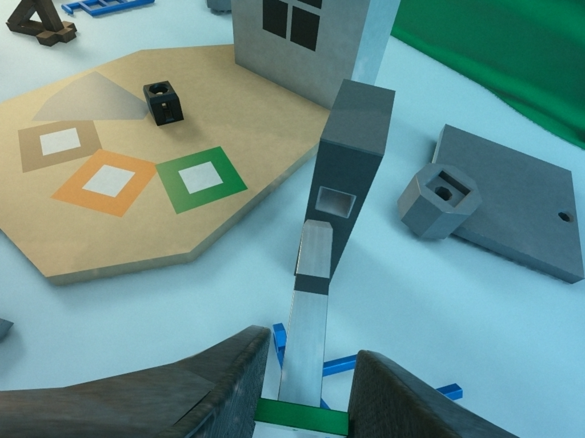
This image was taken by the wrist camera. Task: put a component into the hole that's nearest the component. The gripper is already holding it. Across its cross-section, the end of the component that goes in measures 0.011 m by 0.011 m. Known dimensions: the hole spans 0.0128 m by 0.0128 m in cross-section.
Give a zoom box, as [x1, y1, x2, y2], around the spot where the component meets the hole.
[220, 150, 420, 350]
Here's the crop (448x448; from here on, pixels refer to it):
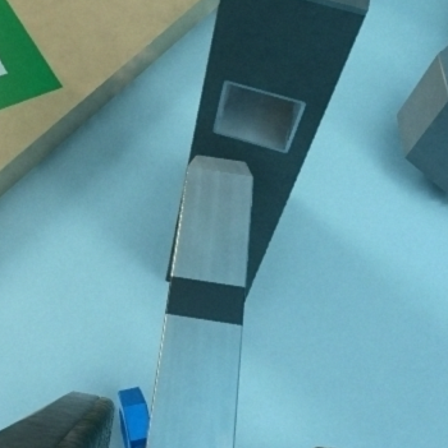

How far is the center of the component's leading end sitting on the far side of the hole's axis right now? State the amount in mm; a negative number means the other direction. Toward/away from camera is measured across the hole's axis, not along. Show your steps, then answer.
Leading end at [218, 171], hole at [257, 118]
Gap along the axis ≈ 9.3 mm
Pushed straight in, it lands at [230, 132]
Its miss has a component of 21.2 px farther from the camera
Scale that way ≈ 3.7 px/mm
Offset = 21.2 / 3.7 = 5.7 mm
Final answer: 5.7

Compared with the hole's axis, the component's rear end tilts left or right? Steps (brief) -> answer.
Leading end at [218, 171]
30 mm back along its center line: [200, 335]
If it were straight, that would be at [168, 328]
The difference has a component of 32.1 px right
At about 6.89 px/mm, that's 32.1 / 6.89 = 4.7 mm
Its rear end leans asin(4.7 / 30) = 9° that way, so its leading end points left
Final answer: right

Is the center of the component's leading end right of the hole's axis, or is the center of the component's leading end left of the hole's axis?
left

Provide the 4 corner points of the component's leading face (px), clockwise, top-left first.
[194, 151], [249, 159], [240, 191], [189, 183]

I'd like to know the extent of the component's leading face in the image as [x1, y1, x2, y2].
[189, 151, 249, 191]

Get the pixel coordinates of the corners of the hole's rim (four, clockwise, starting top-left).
[227, 83], [302, 104], [284, 150], [216, 131]

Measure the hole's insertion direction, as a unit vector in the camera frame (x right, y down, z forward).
[0.29, -0.75, 0.59]

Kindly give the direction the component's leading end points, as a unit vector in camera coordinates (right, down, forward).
[0.14, -0.78, 0.61]

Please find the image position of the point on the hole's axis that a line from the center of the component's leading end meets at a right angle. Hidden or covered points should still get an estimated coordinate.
[245, 158]
